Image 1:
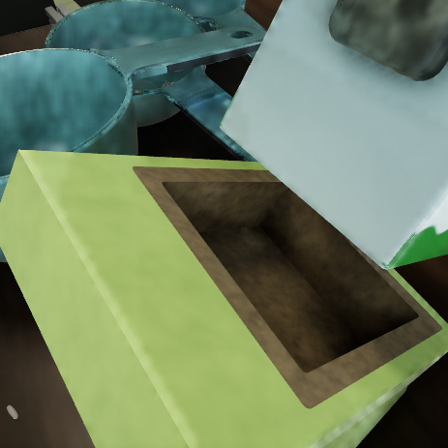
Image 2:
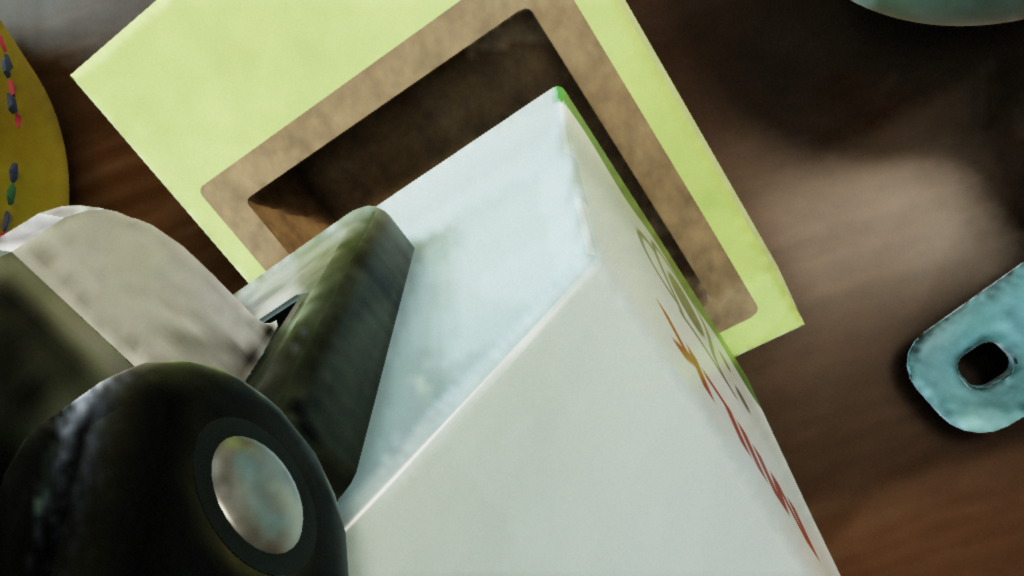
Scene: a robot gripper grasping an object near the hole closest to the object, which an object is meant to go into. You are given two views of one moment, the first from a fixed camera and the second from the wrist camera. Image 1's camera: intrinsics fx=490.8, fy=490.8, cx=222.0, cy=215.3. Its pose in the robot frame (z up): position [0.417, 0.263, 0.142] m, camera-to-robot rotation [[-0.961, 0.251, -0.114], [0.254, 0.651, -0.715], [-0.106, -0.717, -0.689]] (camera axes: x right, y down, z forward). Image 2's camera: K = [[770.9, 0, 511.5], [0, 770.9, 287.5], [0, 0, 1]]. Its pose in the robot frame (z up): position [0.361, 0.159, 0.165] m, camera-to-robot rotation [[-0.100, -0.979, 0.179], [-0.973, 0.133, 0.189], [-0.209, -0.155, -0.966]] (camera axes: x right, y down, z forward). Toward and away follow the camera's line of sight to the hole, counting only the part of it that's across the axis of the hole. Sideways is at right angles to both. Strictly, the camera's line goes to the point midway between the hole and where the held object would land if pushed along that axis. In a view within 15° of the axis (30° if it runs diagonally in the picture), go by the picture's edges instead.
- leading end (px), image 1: (348,191)
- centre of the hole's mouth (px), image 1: (296,252)
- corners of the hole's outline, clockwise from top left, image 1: (158,181), (291,182), (420,316), (304,374)
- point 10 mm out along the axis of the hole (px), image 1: (319,223)
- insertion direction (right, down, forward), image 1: [-0.48, 0.73, 0.49]
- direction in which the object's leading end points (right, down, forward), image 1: [-0.43, 0.80, 0.42]
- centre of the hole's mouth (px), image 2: (478,252)
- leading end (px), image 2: (502,336)
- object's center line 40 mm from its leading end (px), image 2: (493,543)
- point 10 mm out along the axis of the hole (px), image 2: (468,279)
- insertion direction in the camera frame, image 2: [0.11, -0.45, 0.89]
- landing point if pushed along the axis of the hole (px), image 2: (516,280)
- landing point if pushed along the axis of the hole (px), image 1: (306,243)

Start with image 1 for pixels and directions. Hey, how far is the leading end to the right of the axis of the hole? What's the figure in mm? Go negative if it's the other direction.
1

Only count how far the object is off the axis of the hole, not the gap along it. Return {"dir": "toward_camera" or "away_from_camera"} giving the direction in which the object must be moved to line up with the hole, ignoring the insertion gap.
{"dir": "toward_camera"}

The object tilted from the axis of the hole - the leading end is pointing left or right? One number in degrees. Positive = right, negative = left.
4.9

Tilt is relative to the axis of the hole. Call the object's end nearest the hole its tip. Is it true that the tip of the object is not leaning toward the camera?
No

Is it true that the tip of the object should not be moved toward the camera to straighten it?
Yes

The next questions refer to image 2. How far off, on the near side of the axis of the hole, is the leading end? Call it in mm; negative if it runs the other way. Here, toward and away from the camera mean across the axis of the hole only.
-3

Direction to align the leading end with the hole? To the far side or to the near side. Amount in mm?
near side, 3 mm
